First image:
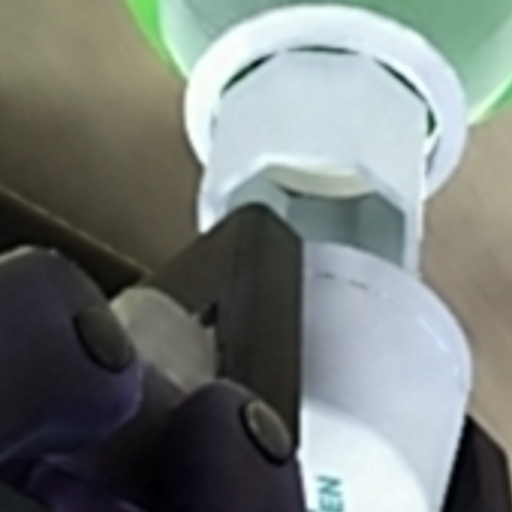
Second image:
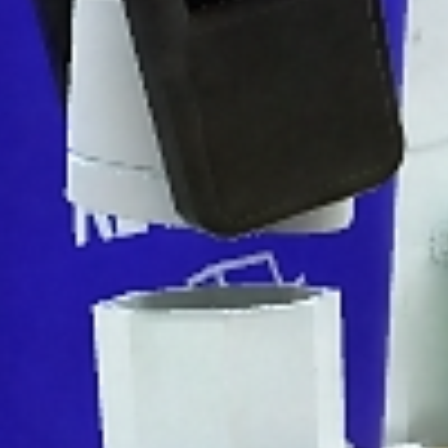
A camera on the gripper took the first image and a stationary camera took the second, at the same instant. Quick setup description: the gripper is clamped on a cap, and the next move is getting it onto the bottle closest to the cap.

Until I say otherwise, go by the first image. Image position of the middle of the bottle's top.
(308, 237)
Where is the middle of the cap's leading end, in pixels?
(331, 349)
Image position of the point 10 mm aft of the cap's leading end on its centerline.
(307, 422)
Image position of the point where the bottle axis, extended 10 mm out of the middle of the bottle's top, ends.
(298, 308)
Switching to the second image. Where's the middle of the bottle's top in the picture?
(217, 297)
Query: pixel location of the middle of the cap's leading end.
(209, 210)
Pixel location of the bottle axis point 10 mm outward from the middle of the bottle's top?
(211, 196)
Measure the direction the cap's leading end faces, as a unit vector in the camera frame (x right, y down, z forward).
[-0.08, 0.93, 0.36]
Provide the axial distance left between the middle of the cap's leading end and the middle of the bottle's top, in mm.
8.2
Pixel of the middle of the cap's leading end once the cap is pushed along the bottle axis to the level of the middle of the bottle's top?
(213, 289)
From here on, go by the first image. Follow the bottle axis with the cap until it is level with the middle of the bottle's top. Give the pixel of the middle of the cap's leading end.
(338, 290)
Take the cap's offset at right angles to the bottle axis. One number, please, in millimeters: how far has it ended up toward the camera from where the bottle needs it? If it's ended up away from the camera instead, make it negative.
-7.2 mm
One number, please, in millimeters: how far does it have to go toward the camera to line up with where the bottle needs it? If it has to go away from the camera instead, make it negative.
+7.2 mm
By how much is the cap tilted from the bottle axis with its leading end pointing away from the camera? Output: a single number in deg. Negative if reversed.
+1
